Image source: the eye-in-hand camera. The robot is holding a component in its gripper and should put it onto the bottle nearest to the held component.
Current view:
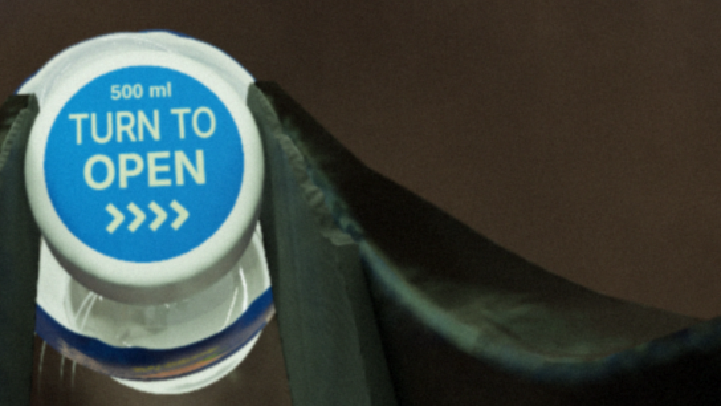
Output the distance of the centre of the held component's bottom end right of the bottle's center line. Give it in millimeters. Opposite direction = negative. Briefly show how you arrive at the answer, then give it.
Bottom at (147, 187), bottle at (122, 114)
Gap along the axis ≈ 1.3 mm
Pushed straight on, it lands at (148, 189)
Its miss has a component of 25.8 px right
Scale that way ≈ 7.12 px/mm
Offset = 25.8 / 7.12 = 3.6 mm
=> 3.6
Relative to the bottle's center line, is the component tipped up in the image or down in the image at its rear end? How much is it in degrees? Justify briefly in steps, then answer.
Bottom at (147, 187)
10 mm back along its center line: (145, 169)
If it were straight, that would be at (143, 170)
The difference has a component of 0.6 px up in the image
At about 7.74 px/mm, that's 0.6 / 7.74 = 0.1 mm
Its rear end leans asin(0.1 / 10) = 1° that way, so its bottom points down in the image
=> up, 1 deg
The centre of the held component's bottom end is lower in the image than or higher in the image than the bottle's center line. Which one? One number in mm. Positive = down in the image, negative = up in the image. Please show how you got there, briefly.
Bottom at (147, 187), bottle at (122, 114)
Gap along the axis ≈ 1.3 mm
Pushed straight on, it lands at (148, 189)
Its miss has a component of 75.8 px down in the image
Scale that way ≈ 7.01 px/mm
Offset = 75.8 / 7.01 = 10.8 mm
=> 10.8
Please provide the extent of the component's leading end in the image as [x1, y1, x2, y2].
[35, 79, 261, 306]
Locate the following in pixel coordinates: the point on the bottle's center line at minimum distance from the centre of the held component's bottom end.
(122, 111)
